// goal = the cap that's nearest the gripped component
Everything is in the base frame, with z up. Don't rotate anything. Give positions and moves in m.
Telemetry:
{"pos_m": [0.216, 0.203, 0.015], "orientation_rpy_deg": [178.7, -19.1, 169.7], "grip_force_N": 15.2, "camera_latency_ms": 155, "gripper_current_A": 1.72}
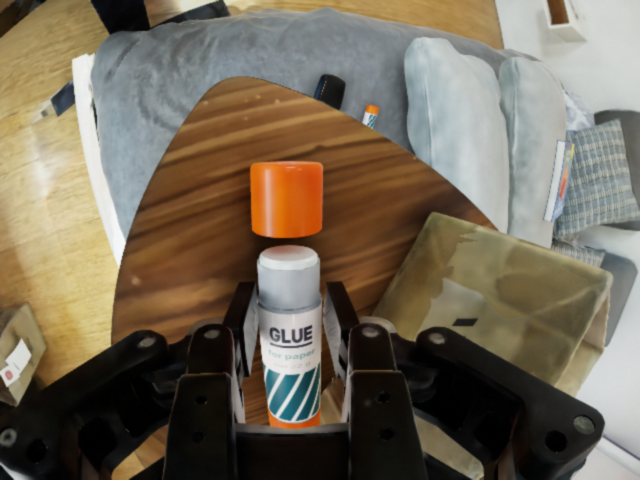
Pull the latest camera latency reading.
155 ms

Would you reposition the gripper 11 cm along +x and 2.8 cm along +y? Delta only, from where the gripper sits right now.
[0.110, 0.028, 0.000]
